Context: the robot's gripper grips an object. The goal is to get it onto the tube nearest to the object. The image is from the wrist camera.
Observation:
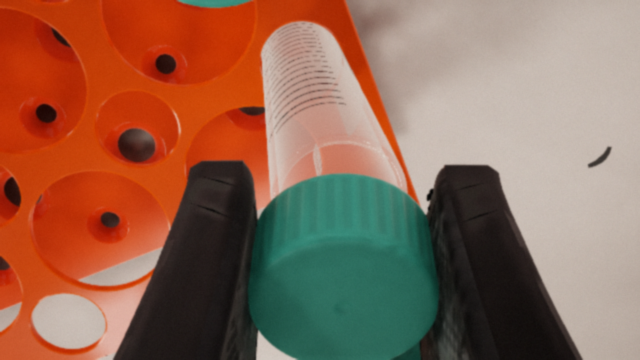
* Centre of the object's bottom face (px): [342, 243]
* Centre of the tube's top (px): [339, 199]
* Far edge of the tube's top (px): [354, 256]
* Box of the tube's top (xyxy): [270, 134, 407, 258]
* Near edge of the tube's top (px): [324, 136]
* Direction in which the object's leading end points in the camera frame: [0.01, -0.59, 0.81]
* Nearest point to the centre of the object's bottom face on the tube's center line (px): [342, 208]
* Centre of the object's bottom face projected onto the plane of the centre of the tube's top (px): [339, 234]
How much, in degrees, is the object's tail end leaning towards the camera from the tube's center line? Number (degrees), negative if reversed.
-10
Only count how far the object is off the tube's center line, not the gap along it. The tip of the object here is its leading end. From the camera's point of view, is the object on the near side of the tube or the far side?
The far side.
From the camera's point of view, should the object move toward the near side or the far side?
Toward the near side.
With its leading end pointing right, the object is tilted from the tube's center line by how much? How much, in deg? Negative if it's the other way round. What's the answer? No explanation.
8
